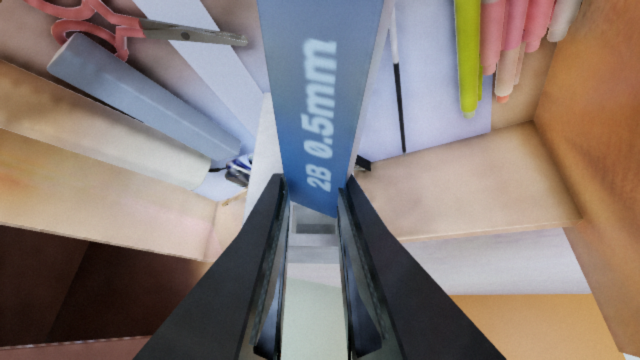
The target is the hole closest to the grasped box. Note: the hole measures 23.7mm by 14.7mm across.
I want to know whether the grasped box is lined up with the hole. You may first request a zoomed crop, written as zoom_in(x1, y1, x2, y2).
zoom_in(130, 20, 440, 330)
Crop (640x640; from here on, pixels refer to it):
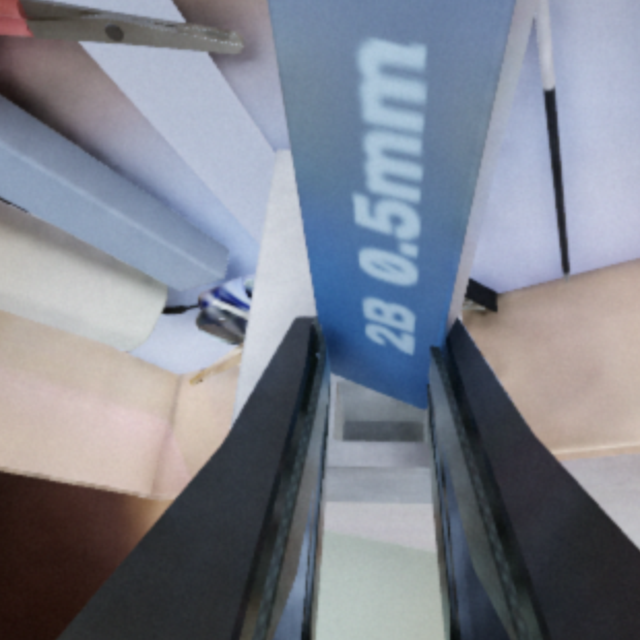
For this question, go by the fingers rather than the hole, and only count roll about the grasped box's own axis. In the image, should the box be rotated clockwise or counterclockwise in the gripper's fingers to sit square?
counterclockwise
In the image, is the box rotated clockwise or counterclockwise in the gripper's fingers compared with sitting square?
clockwise
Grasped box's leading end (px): (387, 365)
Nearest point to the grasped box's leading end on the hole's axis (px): (387, 388)
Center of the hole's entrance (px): (385, 410)
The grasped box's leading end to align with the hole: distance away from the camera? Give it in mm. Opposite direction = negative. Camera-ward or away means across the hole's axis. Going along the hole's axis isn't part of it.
-5
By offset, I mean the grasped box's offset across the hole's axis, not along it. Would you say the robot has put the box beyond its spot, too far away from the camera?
Yes
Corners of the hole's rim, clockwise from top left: (336, 380), (435, 382), (437, 443), (332, 440)
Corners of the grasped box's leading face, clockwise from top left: (353, 322), (449, 358), (426, 413), (324, 372)
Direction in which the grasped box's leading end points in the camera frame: [-0.03, 0.55, 0.83]
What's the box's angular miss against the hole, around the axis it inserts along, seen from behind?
22 degrees clockwise
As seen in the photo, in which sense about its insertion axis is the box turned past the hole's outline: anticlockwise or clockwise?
clockwise
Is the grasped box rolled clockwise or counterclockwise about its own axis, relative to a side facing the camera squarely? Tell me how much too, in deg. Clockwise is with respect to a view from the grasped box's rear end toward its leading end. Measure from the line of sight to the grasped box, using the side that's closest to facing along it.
Clockwise, 21°
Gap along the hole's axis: 15 mm
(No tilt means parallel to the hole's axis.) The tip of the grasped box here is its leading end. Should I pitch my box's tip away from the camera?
Yes.
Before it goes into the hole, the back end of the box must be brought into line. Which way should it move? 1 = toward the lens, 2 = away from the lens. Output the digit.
1
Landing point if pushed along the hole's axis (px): (386, 389)
